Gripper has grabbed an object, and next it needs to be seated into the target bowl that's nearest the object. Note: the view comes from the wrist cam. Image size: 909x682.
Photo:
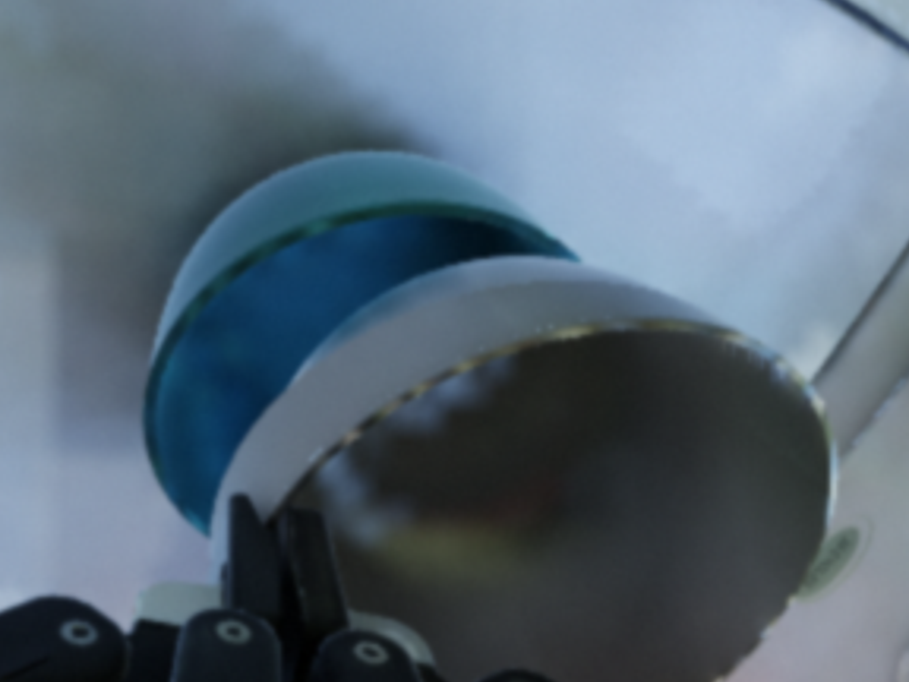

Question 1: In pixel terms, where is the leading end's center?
(462, 409)
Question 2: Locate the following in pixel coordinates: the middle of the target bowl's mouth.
(391, 417)
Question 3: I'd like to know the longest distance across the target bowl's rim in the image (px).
461
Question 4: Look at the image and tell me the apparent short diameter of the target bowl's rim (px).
338
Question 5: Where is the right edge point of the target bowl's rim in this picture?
(608, 338)
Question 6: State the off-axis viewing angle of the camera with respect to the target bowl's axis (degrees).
44
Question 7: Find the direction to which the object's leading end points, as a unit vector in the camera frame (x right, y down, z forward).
[-0.27, -0.39, 0.88]
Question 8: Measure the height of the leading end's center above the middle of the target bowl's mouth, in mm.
15
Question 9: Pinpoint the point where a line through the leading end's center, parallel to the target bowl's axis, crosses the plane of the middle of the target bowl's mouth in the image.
(445, 368)
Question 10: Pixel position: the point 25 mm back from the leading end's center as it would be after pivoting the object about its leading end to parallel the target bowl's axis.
(494, 488)
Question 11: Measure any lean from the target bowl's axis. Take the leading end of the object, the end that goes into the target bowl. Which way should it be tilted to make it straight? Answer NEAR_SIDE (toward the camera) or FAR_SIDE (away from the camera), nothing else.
NEAR_SIDE
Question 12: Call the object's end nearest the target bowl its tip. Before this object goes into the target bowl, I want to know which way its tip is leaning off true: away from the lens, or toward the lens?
Away from the lens
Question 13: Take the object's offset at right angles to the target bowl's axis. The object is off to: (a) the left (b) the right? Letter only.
b
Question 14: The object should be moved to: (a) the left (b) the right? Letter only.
a
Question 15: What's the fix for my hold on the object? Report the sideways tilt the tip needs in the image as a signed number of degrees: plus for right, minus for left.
3°
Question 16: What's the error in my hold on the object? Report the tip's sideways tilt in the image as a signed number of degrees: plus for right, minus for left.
-3°
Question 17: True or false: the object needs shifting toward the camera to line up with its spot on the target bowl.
False
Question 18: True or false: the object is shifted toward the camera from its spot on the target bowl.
True
